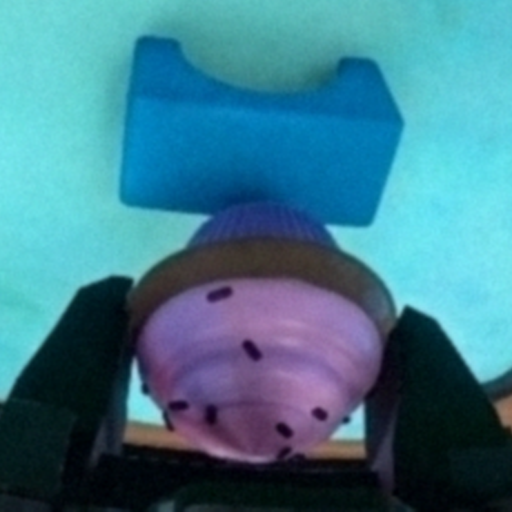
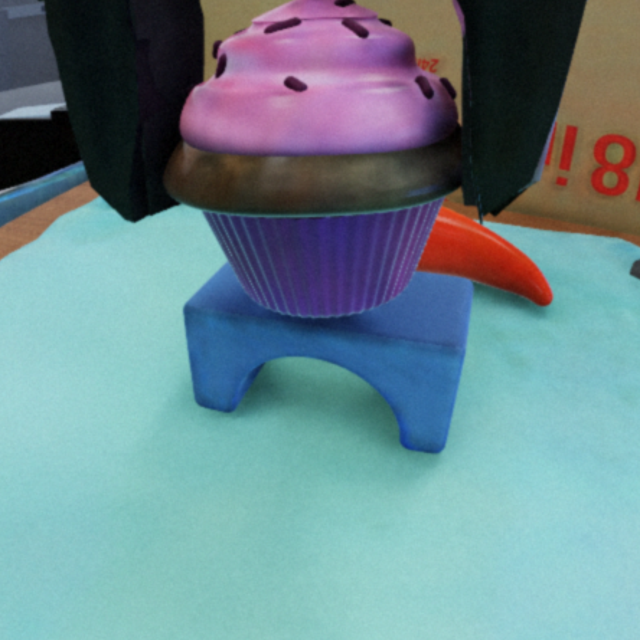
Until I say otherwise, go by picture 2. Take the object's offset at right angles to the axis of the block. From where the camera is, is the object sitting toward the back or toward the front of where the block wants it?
front

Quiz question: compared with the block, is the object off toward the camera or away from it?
Toward it

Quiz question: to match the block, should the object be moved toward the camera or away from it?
Away from it

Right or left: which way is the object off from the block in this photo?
It's off to the left.

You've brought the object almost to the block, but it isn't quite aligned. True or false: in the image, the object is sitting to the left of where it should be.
True

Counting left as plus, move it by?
-2 mm

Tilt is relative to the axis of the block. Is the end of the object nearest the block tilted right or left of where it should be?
right

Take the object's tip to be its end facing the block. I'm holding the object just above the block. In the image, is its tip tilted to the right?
Yes
